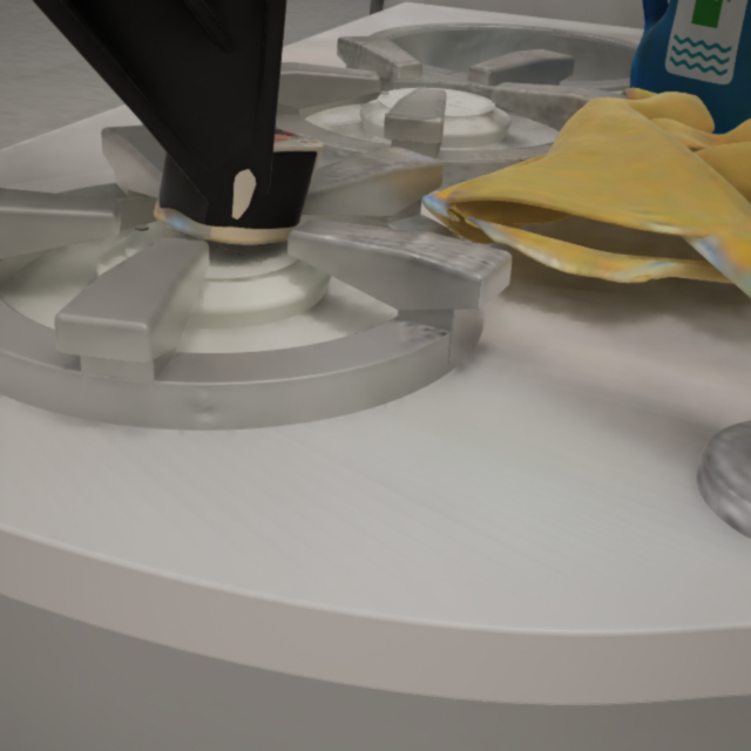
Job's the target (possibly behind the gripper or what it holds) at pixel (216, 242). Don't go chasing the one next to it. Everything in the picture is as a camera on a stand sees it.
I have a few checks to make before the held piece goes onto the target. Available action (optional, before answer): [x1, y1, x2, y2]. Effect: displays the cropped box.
[0, 10, 390, 400]
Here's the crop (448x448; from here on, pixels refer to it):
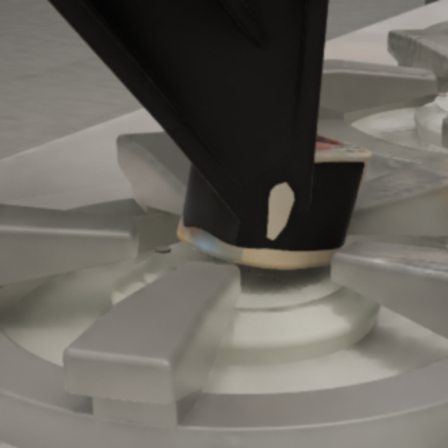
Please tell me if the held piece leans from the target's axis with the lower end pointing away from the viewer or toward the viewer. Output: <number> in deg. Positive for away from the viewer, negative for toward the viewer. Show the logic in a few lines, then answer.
If it were straight, the held piece would be seen about 70° from end-on
It's seen about 77° from end-on
Its back end leans 77 - 70 = 7° away from the viewer, so its lower end points toward the viewer
Answer: -7
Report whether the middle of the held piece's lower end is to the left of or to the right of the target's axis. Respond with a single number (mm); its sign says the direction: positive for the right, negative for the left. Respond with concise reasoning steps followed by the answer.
Lower end at (257, 250), target at (248, 267)
Gap along the axis ≈ 4.0 mm
Pushed straight on, it lands at (257, 269)
Its miss has a component of 8.8 px to the right
Scale that way ≈ 4.9 px/mm
Offset = 8.8 / 4.9 = 1.8 mm
Answer: +1.8
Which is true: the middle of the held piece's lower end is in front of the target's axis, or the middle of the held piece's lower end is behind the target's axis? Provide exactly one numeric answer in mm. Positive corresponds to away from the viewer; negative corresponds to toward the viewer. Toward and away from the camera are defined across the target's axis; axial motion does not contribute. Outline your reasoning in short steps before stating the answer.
Lower end at (257, 250), target at (248, 267)
Gap along the axis ≈ 4.0 mm
Pushed straight on, it lands at (257, 269)
Its miss has a component of 1.9 px toward the viewer
Scale that way ≈ 1.71 px/mm
Offset = 1.9 / 1.71 = 1.1 mm
Answer: -1.1
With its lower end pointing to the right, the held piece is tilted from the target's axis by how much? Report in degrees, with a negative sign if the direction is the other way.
-7
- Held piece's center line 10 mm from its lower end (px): (262, 202)
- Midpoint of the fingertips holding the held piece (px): (288, 210)
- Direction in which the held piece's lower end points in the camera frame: [-0.16, 0.93, 0.33]
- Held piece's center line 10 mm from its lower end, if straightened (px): (256, 203)
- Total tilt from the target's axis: 10°
